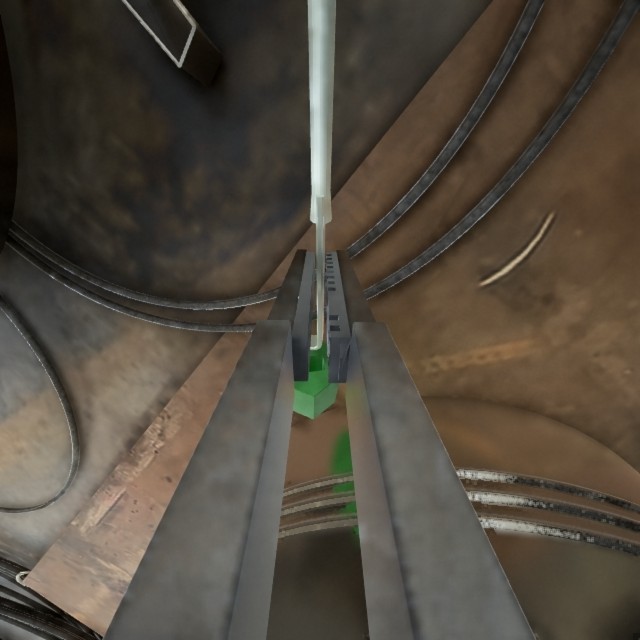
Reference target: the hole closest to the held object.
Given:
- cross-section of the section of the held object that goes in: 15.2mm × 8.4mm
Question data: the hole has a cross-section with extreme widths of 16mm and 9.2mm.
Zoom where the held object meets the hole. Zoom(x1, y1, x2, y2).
zoom(250, 310, 350, 410)
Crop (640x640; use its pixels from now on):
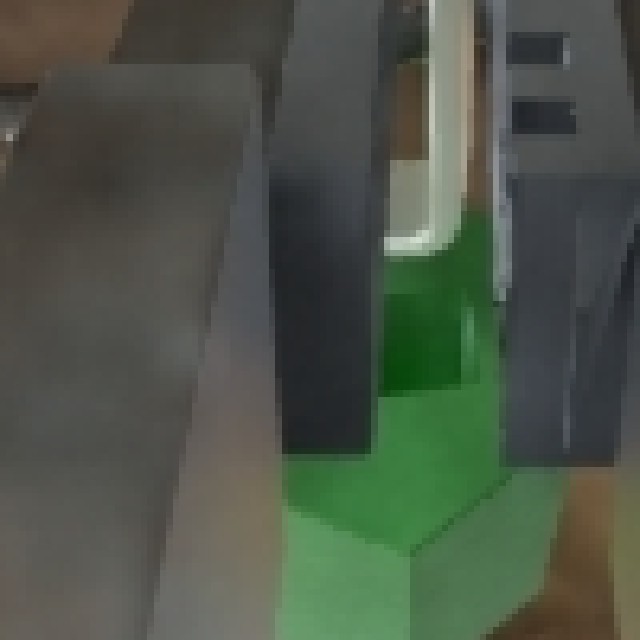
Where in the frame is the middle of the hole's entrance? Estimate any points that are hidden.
(381, 346)
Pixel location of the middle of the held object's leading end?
(367, 214)
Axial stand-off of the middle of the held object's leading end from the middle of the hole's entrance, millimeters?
17.3 mm
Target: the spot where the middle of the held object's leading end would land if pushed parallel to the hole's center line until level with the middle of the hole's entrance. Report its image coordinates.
(370, 313)
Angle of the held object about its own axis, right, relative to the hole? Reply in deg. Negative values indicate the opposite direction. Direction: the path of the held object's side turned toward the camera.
-14.7
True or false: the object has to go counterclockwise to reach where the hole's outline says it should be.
True.
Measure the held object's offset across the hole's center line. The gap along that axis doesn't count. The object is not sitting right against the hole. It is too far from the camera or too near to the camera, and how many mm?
Too far from the camera, by 3.0 mm.
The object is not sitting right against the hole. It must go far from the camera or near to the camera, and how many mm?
Near to the camera, by 3.0 mm.
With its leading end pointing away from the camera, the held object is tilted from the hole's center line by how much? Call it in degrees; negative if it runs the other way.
-8.2
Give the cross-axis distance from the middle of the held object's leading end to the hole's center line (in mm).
3.2 mm
